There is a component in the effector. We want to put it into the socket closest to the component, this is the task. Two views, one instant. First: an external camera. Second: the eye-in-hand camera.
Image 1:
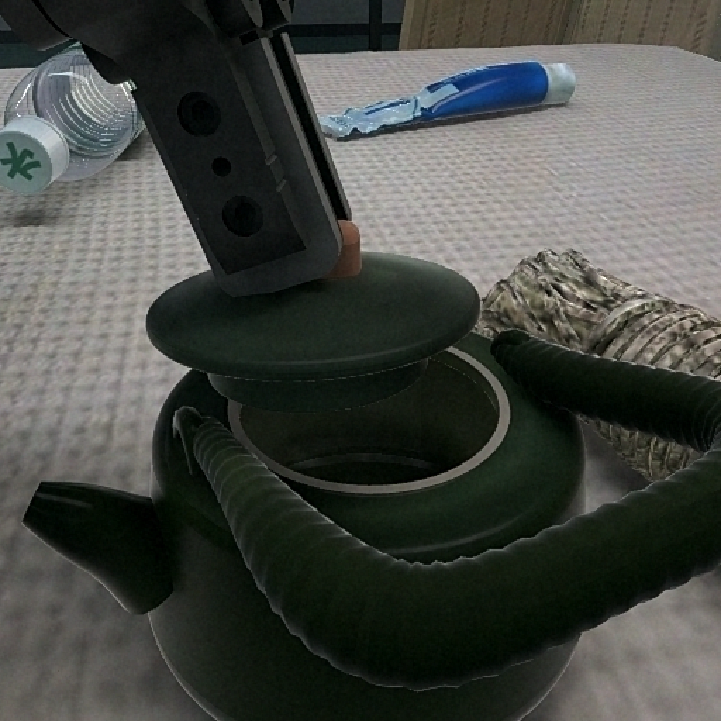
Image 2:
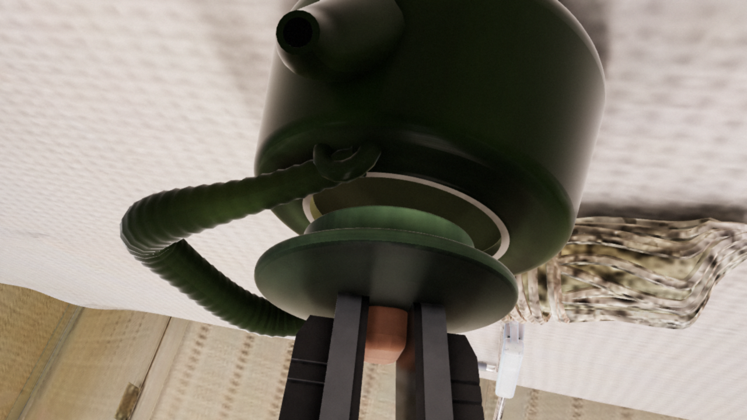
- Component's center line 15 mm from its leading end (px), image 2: x=383, y=305
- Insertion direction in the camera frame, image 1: [-0.01, 0.85, 0.53]
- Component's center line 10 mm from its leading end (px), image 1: x=315, y=313
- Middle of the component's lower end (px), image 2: x=388, y=247
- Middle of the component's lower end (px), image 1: x=318, y=362

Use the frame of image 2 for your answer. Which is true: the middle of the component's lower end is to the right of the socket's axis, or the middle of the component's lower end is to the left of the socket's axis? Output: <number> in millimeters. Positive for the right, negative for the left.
-3

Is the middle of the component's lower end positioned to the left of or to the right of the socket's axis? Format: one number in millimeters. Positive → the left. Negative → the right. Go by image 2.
+3
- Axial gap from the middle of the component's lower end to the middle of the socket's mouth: 10 mm

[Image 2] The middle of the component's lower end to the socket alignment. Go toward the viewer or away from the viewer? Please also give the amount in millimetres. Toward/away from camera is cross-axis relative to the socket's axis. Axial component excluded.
10 mm away

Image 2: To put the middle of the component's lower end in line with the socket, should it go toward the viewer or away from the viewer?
Away

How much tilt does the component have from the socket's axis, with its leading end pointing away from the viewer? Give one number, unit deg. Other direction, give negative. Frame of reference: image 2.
+3

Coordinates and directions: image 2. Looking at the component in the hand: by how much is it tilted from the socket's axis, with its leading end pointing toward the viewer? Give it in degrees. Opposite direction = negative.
-3
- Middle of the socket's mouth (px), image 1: x=368, y=398
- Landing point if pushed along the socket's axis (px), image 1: x=319, y=405
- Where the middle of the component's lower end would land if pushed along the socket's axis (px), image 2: x=396, y=211
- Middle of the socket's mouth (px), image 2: x=402, y=229

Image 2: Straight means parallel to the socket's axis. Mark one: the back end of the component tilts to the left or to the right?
right

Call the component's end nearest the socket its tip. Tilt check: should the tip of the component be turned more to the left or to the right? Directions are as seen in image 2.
right
